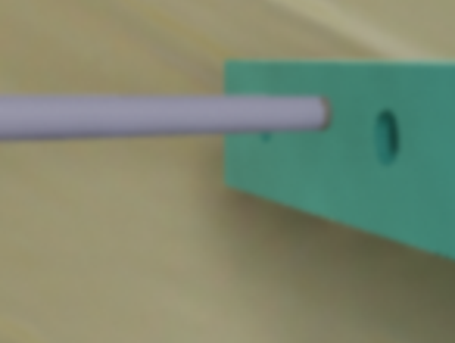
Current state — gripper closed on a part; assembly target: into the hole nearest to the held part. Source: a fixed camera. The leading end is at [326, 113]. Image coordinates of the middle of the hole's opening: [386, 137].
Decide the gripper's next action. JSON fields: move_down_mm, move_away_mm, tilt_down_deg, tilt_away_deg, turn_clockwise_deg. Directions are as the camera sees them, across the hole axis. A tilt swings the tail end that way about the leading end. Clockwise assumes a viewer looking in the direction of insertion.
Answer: {"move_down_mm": 3.0, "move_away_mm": 0.5, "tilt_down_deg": 0, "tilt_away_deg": 0, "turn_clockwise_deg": 0}
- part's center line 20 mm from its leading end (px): [155, 115]
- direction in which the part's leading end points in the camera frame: [0.93, -0.02, 0.37]
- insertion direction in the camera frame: [0.93, -0.02, 0.36]
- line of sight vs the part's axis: 67 degrees
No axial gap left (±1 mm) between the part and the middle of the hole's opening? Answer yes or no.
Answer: no
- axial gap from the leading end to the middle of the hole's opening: 7.7 mm
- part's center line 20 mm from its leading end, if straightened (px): [155, 116]
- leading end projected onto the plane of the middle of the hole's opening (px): [387, 111]
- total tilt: 0 degrees
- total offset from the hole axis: 3.1 mm
